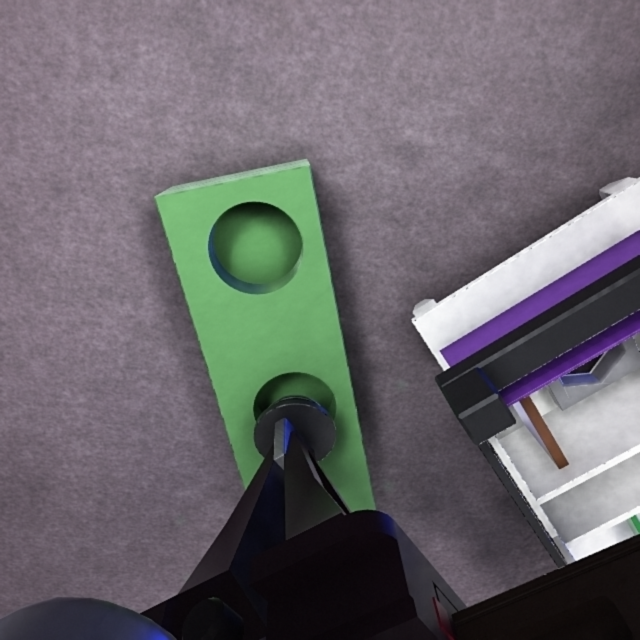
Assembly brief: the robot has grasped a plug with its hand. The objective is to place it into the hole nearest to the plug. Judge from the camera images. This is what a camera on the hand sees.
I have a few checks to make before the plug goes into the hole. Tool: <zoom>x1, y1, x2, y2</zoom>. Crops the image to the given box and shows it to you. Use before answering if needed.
<zoom>180, 340, 330, 490</zoom>
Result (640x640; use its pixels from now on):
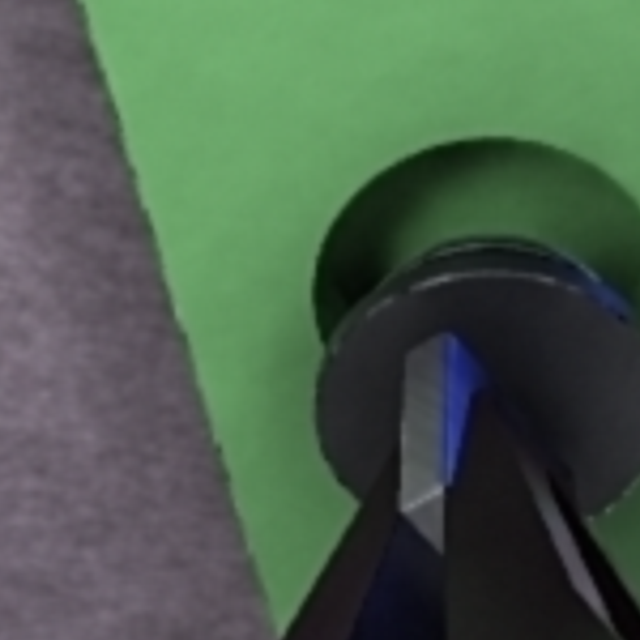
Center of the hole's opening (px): [491, 295]
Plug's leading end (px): [489, 327]
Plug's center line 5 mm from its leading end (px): [490, 363]
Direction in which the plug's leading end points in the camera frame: [-0.05, -0.46, 0.89]
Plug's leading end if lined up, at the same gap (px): [491, 303]
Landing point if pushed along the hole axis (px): [489, 320]
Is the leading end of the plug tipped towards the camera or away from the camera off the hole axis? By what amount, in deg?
Towards, 6 degrees
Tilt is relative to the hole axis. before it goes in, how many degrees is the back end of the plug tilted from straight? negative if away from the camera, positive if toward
-6°
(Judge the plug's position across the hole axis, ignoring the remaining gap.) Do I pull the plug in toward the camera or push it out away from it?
Pull it in toward the camera, 3 mm.
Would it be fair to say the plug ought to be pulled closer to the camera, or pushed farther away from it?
pulled
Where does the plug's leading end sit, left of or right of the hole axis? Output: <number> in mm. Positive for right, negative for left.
0
